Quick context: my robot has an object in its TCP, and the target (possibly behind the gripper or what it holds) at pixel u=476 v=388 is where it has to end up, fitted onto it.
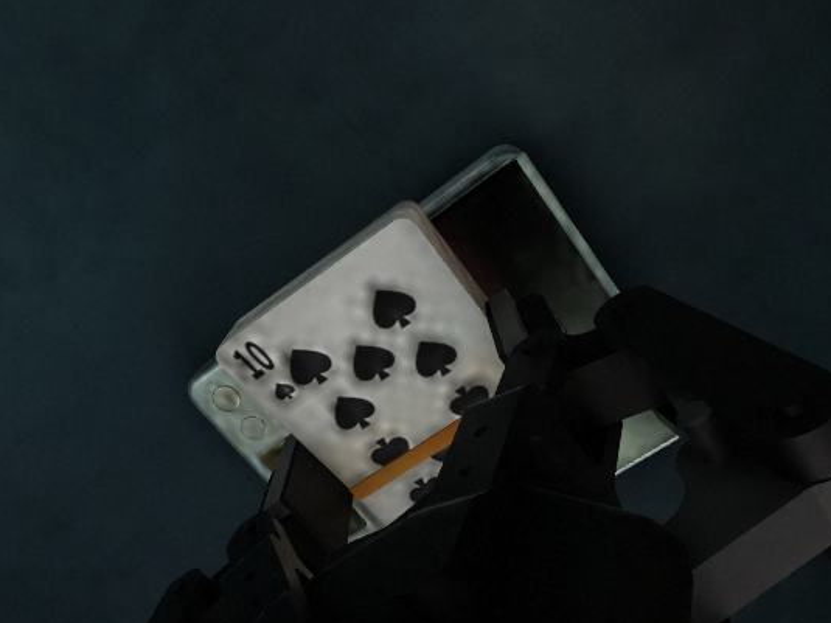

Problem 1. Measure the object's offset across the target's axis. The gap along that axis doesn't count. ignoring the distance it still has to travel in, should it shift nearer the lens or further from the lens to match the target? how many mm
further from the lens, 11 mm
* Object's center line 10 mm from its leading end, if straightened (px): (415, 392)

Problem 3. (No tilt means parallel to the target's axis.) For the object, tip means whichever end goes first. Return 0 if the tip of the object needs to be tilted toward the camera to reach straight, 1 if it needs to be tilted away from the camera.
1

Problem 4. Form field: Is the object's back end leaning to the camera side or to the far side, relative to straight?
The back end leans 9° to the far side.

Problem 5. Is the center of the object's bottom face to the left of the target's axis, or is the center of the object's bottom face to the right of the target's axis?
Left

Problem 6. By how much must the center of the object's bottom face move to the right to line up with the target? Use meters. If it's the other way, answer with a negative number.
0.017
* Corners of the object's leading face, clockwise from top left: (226, 327), (412, 191), (583, 421), (419, 521)
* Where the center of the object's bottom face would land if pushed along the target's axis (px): (418, 356)
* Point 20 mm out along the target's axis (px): (479, 418)
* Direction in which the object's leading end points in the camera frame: [-0.09, -0.48, 0.87]
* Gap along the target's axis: 0.016 m
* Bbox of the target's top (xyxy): [246, 153, 702, 575]

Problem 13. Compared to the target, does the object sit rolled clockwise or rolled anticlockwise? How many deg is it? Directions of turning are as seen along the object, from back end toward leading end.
1 degree clockwise
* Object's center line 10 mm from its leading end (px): (419, 397)

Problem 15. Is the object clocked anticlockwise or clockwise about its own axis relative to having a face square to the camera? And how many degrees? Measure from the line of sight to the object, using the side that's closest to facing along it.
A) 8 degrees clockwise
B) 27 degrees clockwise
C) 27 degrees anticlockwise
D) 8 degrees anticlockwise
C
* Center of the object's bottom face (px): (416, 377)
